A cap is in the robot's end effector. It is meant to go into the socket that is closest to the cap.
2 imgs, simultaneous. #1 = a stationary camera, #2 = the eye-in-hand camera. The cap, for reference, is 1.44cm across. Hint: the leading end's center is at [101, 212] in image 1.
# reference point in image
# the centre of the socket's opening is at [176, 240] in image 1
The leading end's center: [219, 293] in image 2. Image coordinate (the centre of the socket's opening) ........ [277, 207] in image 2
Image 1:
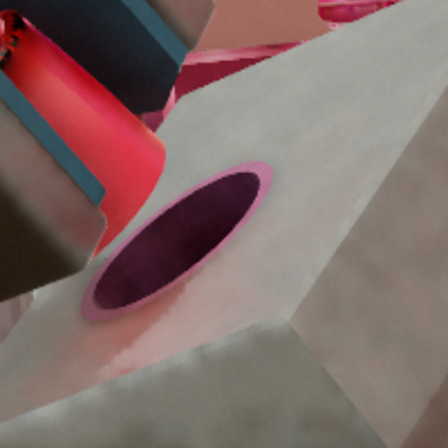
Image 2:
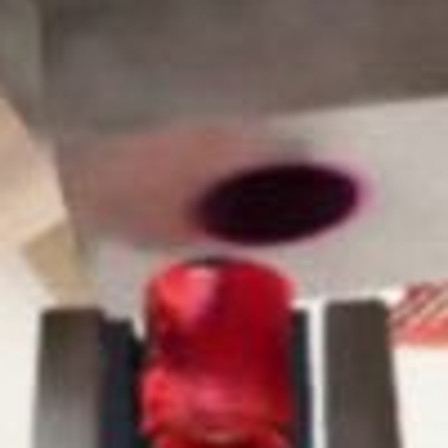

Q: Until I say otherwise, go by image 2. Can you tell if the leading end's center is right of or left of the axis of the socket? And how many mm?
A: 6.8 mm left
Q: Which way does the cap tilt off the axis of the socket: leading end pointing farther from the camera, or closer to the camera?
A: Farther
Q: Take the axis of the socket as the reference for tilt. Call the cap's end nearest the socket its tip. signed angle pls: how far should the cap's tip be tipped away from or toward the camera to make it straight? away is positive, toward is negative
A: -5°
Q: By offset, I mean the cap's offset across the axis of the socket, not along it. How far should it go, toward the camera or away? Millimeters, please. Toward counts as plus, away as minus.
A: +1.9 mm
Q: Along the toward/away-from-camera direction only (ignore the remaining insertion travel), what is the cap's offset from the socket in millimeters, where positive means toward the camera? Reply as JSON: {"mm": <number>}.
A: {"mm": -1.9}
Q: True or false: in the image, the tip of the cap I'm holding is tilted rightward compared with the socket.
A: True
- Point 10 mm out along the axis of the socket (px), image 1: [99, 144]
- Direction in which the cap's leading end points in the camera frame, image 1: [0.70, 0.67, 0.25]
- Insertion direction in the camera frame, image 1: [0.61, 0.76, 0.23]
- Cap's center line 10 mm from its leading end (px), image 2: [219, 386]
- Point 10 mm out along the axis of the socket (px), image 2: [292, 299]
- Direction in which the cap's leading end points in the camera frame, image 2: [-0.01, -0.78, 0.63]
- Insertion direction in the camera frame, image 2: [-0.12, -0.82, 0.56]
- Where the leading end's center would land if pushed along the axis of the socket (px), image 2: [210, 225]
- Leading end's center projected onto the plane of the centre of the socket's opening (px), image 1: [158, 284]
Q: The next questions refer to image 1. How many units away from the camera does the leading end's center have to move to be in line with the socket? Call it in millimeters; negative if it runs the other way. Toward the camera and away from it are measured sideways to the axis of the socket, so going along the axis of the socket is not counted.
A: 6.3
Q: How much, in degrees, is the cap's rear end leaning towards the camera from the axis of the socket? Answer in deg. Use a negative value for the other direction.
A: 1
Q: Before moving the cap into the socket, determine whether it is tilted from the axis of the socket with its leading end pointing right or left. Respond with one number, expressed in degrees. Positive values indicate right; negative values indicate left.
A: 8
